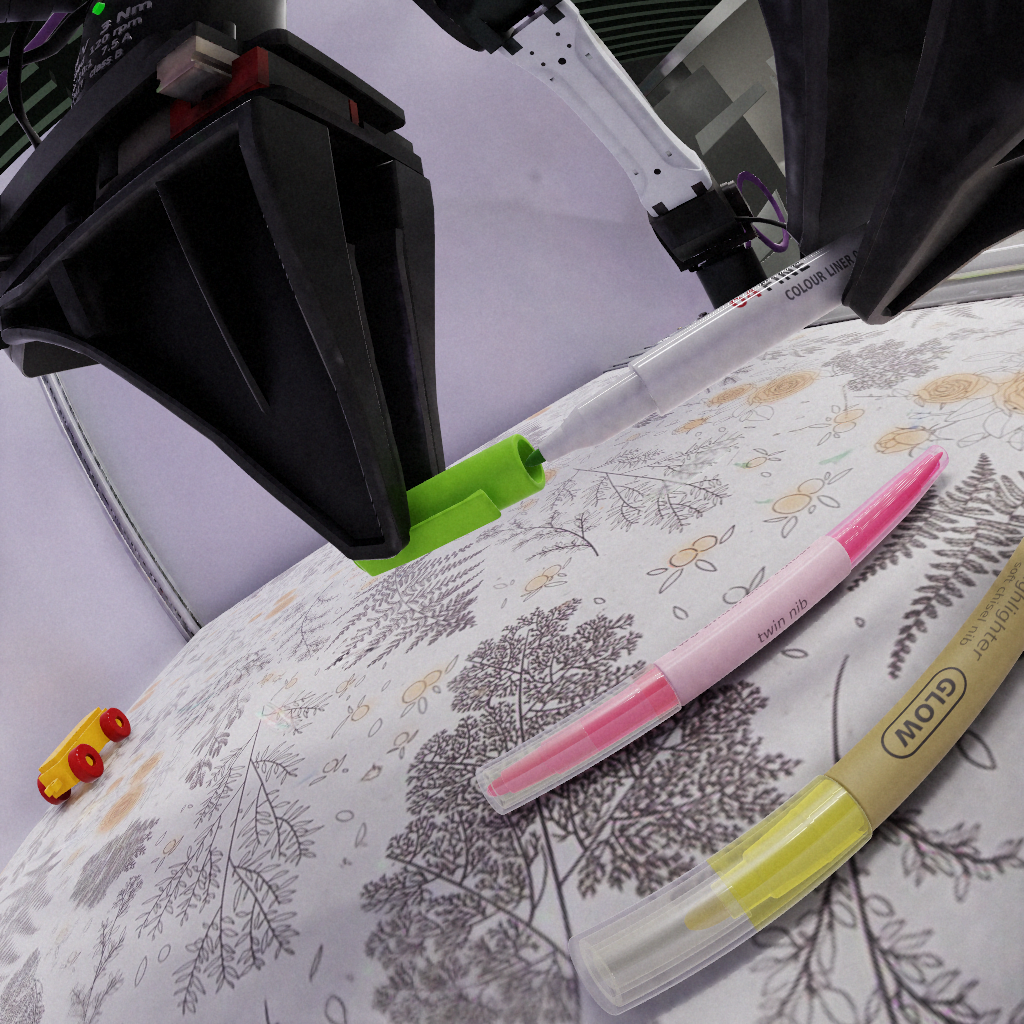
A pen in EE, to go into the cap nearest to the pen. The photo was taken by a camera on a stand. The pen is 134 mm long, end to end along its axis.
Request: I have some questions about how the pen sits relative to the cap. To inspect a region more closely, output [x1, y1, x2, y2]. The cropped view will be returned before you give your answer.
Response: [440, 360, 660, 580]
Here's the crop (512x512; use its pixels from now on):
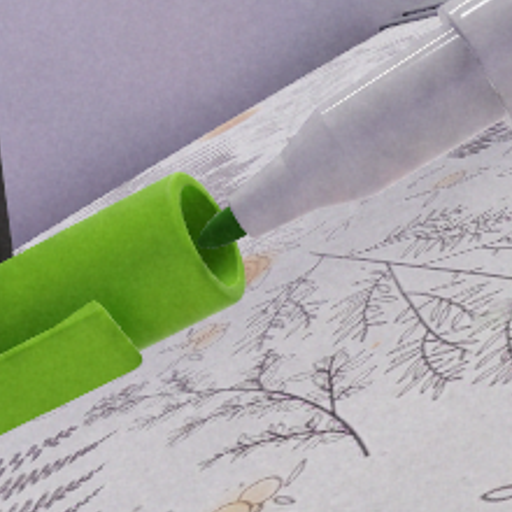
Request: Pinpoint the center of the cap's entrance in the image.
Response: (209, 235)
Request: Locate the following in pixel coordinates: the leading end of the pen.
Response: (198, 245)
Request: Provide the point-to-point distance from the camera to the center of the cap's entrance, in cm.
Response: 9.3 cm
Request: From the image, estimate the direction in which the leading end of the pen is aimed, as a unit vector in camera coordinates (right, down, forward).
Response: [-0.83, 0.51, 0.23]
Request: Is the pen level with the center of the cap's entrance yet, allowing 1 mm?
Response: Yes
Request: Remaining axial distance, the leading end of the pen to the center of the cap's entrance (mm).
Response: 1 mm
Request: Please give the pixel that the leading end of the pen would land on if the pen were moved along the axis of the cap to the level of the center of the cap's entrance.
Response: (191, 249)
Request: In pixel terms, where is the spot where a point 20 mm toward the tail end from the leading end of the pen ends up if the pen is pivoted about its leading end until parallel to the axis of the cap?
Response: (447, 122)
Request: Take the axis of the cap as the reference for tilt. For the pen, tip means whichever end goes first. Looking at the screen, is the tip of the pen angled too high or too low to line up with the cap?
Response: Too low
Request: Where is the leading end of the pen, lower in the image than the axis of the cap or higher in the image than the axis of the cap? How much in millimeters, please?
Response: 0 mm
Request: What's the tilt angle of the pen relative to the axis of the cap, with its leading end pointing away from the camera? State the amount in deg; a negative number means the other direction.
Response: -9
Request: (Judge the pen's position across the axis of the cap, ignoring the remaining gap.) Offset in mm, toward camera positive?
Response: 5 mm
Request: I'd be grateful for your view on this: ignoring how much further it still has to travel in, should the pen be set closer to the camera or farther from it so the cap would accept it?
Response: farther
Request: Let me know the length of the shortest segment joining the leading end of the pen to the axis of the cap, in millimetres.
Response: 5 mm
